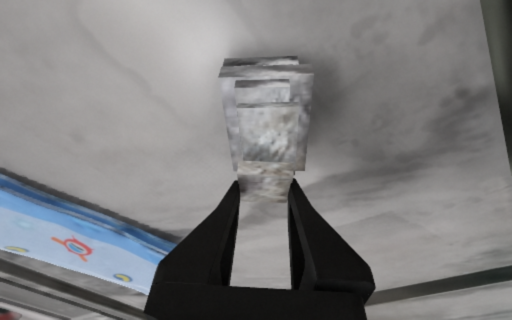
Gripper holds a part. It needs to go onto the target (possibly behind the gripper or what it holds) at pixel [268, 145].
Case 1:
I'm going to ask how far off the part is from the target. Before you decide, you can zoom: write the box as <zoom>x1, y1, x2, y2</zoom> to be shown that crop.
<zoom>140, 60, 340, 260</zoom>
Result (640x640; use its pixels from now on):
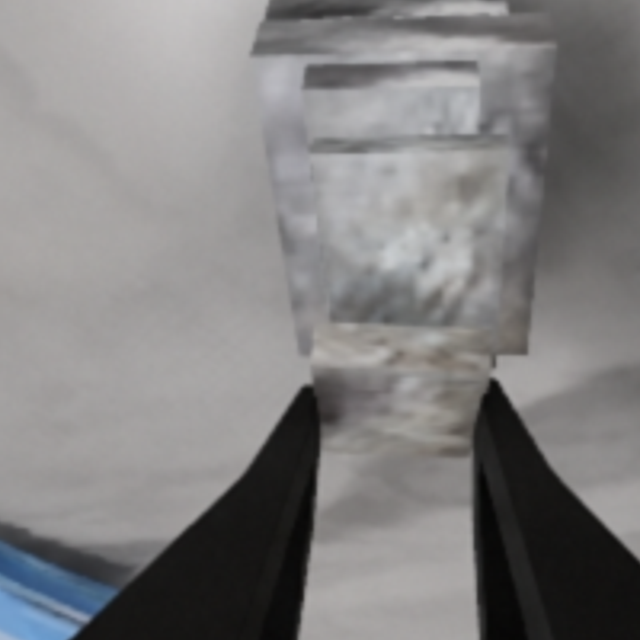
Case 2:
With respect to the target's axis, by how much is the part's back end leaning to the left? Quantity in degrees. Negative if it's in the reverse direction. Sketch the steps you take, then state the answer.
Leading end at (398, 375)
10 mm back along its center line: (397, 424)
If it were straight, that would be at (397, 417)
The difference has a component of 0.5 px to the left
At about 5.5 px/mm, that's 0.5 / 5.5 = 0.1 mm
Its back end leans asin(0.1 / 10) = 1° that way, so its leading end points to the right
Final answer: 1
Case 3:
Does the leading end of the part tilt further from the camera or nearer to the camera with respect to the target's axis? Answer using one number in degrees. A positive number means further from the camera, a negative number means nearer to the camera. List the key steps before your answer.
Leading end at (398, 375)
10 mm back along its center line: (397, 424)
If it were straight, that would be at (397, 417)
The difference has a component of 9.1 px further from the camera
At about 3.47 px/mm, that's 9.1 / 3.47 = 2.6 mm
Its back end leans asin(2.6 / 10) = 15° that way, so its leading end points nearer to the camera
Final answer: -15
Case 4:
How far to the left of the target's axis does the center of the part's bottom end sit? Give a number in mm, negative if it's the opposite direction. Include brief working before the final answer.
Leading end at (398, 375), target at (412, 272)
Gap along the axis ≈ 9.5 mm
Pushed straight on, it lands at (399, 339)
Its miss has a component of 11.4 px to the left
Scale that way ≈ 5.29 px/mm
Offset = 11.4 / 5.29 = 2.2 mm
Final answer: 2.2
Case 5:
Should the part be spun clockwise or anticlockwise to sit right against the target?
anticlockwise
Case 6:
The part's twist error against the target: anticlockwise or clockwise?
The twist error is clockwise.
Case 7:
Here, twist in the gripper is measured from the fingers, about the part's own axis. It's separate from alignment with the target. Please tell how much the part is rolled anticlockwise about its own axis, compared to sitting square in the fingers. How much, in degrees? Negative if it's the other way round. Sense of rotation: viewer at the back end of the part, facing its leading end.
0
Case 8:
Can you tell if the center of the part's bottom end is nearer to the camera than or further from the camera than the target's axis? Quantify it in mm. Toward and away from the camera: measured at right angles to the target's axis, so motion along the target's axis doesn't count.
further, 17.5 mm
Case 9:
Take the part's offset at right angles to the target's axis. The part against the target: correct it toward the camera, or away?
toward the camera
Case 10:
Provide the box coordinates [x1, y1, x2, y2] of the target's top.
[309, 149, 510, 369]
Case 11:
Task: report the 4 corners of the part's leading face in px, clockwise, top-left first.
(314, 321), (490, 329), (468, 420), (323, 413)
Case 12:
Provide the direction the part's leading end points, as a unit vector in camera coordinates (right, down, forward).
[0.05, -0.87, 0.50]
